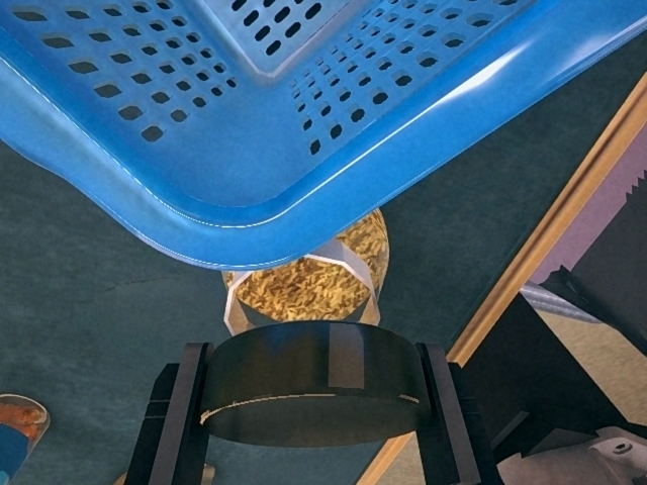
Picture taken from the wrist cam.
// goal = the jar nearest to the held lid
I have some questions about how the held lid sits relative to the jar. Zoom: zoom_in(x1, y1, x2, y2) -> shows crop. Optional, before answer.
zoom_in(110, 95, 500, 485)
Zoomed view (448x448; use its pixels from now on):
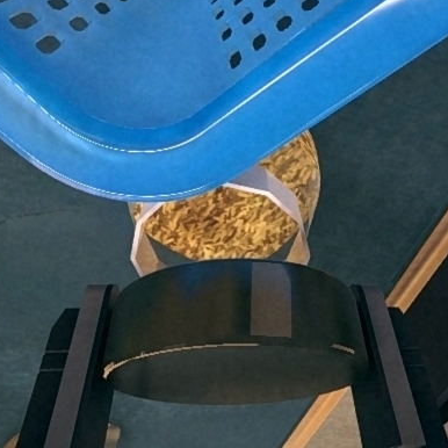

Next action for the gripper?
Swing the held lid's rear end 20° towards the camera, pivoting on its leading end. Shift the held lid 4.6 mm left. Then guide it straight on.

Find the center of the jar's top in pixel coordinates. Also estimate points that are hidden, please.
(221, 257)

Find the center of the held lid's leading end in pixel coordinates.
(235, 310)

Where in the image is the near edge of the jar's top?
(221, 182)

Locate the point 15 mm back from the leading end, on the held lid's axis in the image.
(236, 370)

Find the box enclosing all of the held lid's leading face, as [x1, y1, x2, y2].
[115, 255, 354, 345]

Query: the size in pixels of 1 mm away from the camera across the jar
2.3

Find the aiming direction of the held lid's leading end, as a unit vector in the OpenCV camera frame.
[-0.03, -0.77, 0.64]

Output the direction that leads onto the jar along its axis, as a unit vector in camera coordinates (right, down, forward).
[-0.02, -0.50, 0.87]

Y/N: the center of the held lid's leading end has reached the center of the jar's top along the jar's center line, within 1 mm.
No

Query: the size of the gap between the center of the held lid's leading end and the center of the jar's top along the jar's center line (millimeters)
21.6 mm

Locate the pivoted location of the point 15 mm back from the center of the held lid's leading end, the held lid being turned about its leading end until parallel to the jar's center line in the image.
(235, 361)

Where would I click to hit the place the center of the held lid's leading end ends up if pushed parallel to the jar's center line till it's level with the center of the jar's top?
(235, 256)
